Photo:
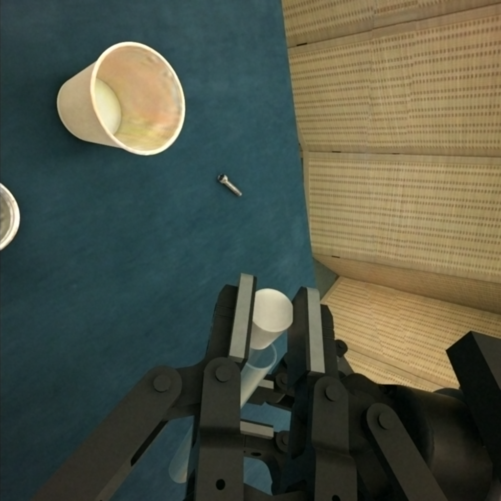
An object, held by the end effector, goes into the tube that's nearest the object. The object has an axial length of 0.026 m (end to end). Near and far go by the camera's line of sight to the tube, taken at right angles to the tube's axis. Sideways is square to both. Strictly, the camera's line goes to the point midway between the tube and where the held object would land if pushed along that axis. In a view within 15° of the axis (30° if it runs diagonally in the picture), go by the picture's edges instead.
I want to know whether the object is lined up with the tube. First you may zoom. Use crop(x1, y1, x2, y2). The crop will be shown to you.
crop(180, 260, 310, 390)
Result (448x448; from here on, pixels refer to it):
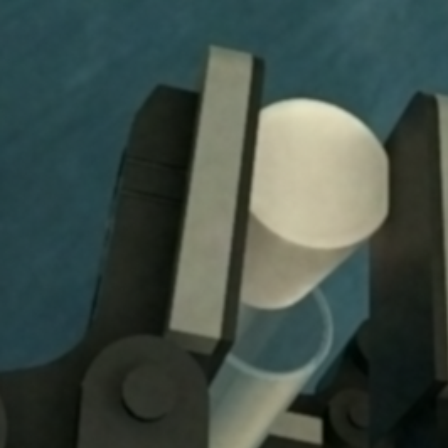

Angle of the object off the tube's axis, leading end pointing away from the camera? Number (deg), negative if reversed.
11

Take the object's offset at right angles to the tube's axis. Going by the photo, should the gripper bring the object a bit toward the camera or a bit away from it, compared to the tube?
A bit away from the camera, 3 mm.

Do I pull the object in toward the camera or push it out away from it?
Push it out away from the camera, 3 mm.
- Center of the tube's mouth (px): x=267, y=311
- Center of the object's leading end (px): x=263, y=258
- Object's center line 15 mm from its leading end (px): x=291, y=210
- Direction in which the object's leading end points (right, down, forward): [-0.23, 0.60, 0.77]
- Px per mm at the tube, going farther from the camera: 5.5
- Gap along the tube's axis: 13 mm
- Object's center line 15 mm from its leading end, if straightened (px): x=301, y=195
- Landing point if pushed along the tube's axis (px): x=233, y=306
